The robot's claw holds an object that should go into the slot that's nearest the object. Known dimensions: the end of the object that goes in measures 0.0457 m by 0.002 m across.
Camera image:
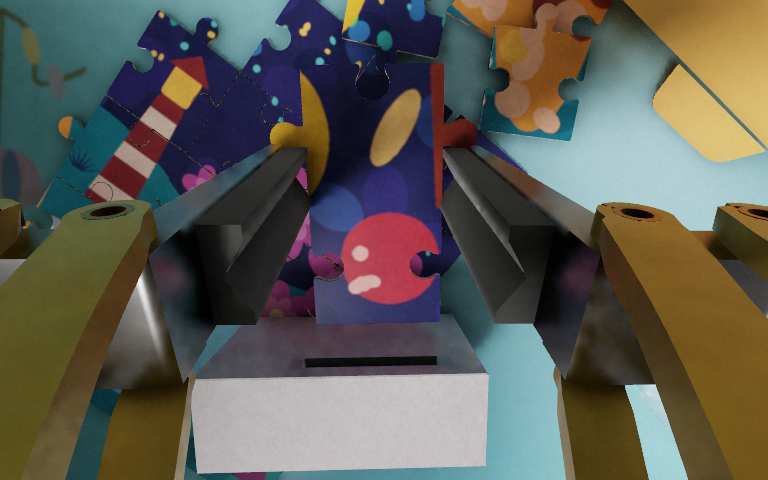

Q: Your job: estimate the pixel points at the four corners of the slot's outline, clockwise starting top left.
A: [304, 358], [437, 356], [440, 364], [301, 367]
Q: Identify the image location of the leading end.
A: [378, 322]
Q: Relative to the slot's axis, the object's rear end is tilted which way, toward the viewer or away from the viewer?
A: toward
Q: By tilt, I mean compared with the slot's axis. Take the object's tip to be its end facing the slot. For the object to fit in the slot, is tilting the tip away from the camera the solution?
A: No
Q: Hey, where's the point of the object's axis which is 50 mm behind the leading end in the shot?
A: [375, 186]
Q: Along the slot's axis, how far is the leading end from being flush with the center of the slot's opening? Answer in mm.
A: 15.3 mm
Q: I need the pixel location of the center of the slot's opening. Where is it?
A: [371, 361]
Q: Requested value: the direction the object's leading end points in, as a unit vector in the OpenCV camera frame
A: [0.02, 0.97, 0.23]
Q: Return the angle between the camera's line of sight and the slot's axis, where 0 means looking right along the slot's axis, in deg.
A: 64°
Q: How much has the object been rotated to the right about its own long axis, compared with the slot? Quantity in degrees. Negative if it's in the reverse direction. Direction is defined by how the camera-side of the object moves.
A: -1
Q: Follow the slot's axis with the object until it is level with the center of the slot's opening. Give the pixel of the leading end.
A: [378, 361]
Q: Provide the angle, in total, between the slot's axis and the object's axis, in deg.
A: 5°
